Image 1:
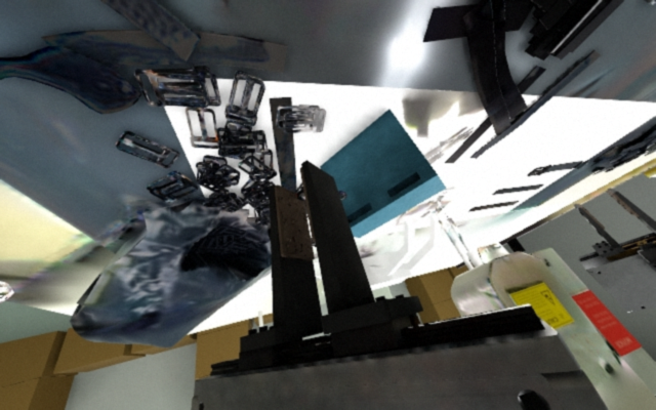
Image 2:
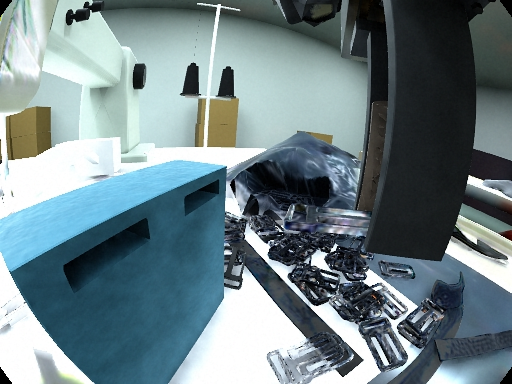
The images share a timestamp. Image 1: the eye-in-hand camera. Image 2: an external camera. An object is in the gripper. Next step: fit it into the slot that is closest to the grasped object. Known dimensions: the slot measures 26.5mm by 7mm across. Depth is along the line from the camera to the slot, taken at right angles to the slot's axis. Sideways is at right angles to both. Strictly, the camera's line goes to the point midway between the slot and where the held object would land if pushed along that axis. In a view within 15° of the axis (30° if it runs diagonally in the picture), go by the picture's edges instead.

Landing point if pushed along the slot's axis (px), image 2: (202, 197)
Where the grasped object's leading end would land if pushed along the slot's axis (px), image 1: (358, 212)
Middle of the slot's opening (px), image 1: (358, 213)

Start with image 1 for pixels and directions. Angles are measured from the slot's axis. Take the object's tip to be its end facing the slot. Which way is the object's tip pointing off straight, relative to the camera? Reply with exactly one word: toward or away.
away

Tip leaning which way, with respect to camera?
Away from the camera.
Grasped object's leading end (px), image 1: (337, 201)
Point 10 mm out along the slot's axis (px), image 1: (352, 210)
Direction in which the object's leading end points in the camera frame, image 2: [-0.96, -0.09, 0.25]
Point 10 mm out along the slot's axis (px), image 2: (227, 200)
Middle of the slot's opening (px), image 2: (204, 195)

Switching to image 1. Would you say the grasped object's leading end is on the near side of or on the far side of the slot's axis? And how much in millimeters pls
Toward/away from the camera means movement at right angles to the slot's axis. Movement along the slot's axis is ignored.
0 mm

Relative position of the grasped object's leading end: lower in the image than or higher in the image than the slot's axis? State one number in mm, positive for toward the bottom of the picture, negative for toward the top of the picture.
-1

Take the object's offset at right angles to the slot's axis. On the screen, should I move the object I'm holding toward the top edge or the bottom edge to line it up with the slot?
bottom

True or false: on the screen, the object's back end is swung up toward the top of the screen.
False

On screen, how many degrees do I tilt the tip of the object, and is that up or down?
3°, down
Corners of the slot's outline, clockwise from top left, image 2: (184, 196), (219, 178), (218, 194), (184, 216)

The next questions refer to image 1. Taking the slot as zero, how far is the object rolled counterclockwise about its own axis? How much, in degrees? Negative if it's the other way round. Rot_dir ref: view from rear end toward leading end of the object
-4

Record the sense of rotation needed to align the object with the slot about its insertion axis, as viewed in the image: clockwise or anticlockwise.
anticlockwise
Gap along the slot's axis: 32 mm
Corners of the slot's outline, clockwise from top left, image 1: (345, 217), (369, 202), (372, 209), (347, 224)
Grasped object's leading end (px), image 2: (287, 214)
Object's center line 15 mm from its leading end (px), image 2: (331, 218)
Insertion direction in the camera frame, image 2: [-0.95, -0.16, 0.25]
